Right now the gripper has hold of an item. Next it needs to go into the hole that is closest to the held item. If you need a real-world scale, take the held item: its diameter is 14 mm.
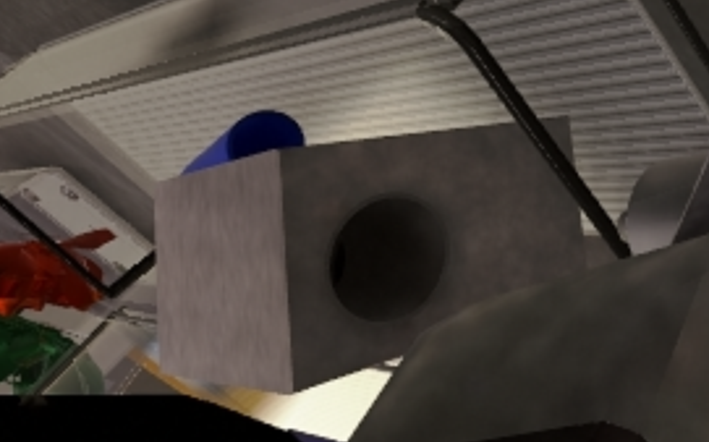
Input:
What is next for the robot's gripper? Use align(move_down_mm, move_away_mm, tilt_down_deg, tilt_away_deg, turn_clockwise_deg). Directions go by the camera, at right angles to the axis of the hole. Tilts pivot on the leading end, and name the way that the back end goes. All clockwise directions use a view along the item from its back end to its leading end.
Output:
align(1.6, 0.8, 0, 3, 0)

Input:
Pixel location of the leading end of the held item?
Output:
[623, 226]

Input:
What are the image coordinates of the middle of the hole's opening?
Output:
[390, 258]

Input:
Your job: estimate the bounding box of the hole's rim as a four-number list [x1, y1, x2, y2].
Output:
[329, 197, 445, 321]

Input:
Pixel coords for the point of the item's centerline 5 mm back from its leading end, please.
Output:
[654, 224]

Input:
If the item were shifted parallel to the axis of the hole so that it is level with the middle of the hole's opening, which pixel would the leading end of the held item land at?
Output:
[386, 246]

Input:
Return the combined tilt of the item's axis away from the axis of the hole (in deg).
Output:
3°
